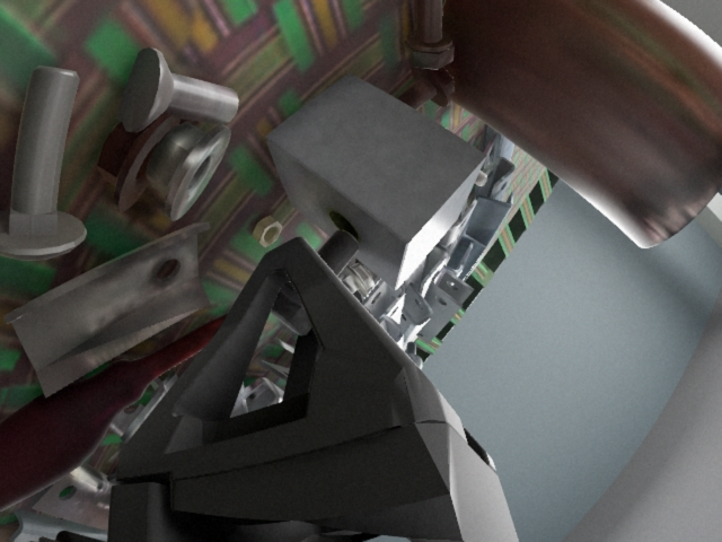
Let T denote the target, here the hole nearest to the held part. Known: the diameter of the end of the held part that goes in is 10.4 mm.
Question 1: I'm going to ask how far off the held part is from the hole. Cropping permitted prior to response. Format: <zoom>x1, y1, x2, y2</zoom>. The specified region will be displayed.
<zoom>220, 160, 390, 330</zoom>
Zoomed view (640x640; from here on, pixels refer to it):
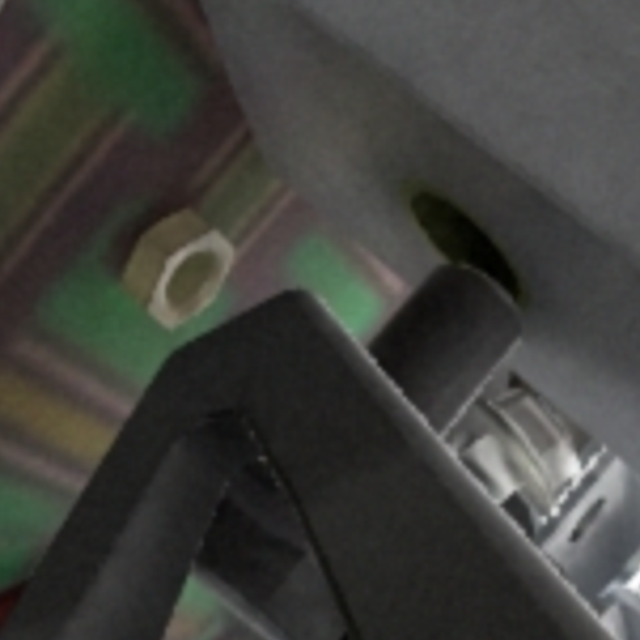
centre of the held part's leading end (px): [485, 293]
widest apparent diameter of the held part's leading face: 113 px
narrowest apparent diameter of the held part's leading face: 39 px
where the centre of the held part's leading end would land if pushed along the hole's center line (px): [499, 278]
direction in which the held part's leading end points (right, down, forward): [0.59, -0.75, 0.30]
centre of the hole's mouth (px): [464, 246]
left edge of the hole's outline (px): [410, 192]

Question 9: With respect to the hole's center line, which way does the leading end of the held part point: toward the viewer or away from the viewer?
away

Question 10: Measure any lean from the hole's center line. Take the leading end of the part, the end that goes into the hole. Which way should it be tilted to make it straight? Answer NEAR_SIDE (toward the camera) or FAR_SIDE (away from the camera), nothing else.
NEAR_SIDE

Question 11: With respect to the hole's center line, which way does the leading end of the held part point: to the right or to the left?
left

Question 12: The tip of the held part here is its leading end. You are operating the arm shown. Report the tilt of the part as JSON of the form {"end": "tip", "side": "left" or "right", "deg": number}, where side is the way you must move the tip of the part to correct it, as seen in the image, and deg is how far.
{"end": "tip", "side": "right", "deg": 4}
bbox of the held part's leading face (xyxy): [440, 254, 530, 331]
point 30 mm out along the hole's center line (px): [233, 483]
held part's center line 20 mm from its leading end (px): [347, 461]
